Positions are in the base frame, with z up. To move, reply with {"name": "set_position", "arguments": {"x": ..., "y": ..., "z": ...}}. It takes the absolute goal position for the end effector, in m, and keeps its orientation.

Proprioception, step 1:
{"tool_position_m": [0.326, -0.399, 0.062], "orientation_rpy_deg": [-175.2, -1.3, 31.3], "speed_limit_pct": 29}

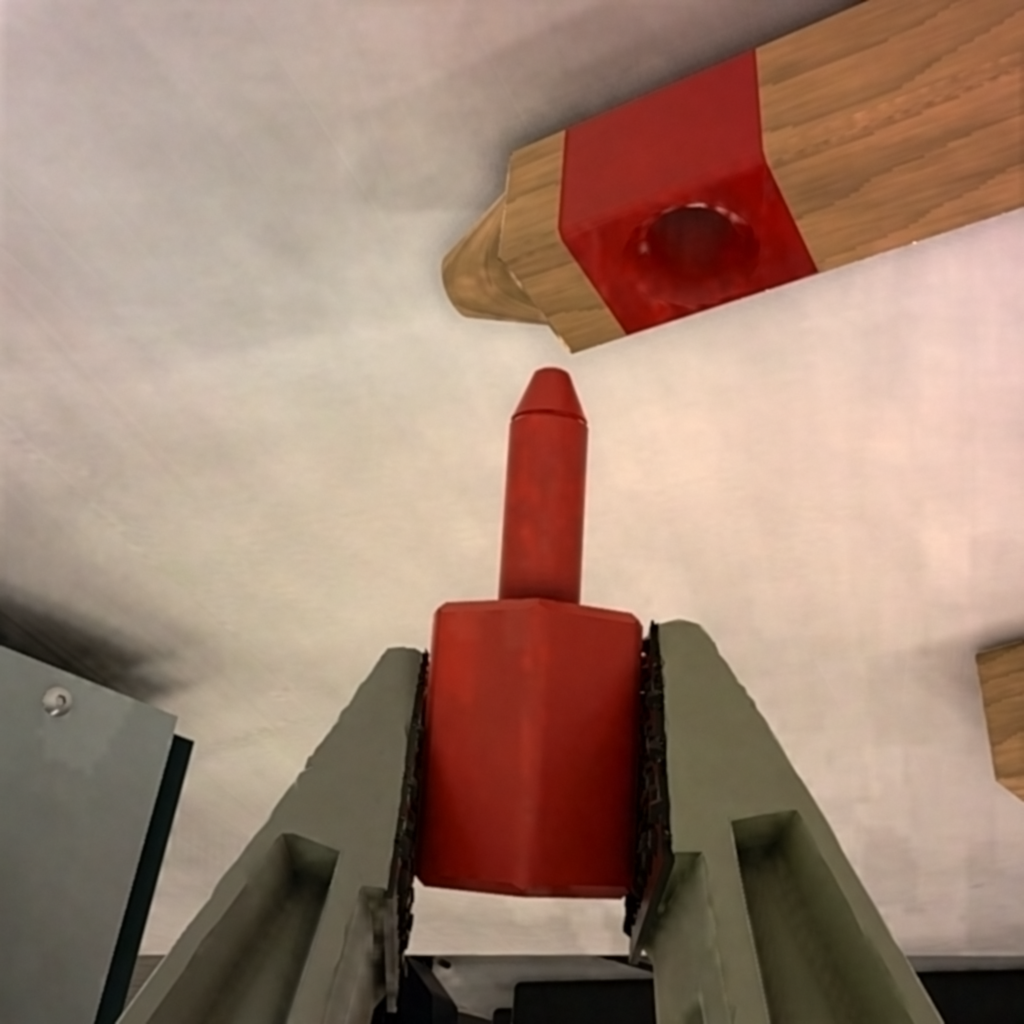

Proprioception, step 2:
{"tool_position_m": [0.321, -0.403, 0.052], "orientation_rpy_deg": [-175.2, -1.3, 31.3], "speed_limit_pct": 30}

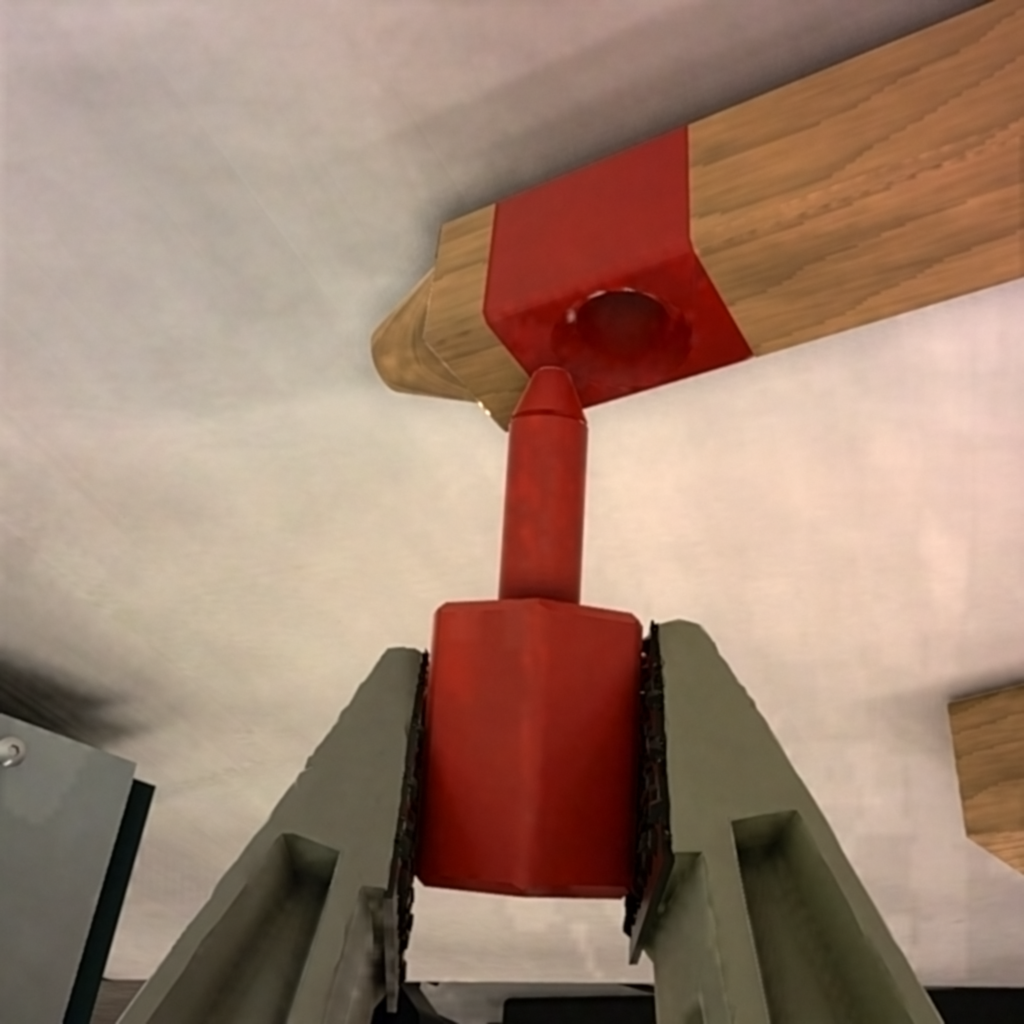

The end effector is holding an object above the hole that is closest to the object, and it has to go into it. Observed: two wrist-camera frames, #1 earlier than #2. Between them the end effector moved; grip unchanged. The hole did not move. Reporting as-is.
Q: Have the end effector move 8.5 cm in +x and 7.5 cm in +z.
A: {"name": "set_position", "arguments": {"x": 0.406, "y": -0.403, "z": 0.127}}

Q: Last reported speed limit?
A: 30%

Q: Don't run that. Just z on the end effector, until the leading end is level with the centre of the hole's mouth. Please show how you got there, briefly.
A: Now at [0.321, -0.403, 0.052]
Move by [0.000, 0.000, -0.004]
x: 0.321 + 0.000 = 0.321
y: -0.403 + 0.000 = -0.403
z: 0.052 - 0.004 = 0.048
So: {"name": "set_position", "arguments": {"x": 0.321, "y": -0.403, "z": 0.048}}
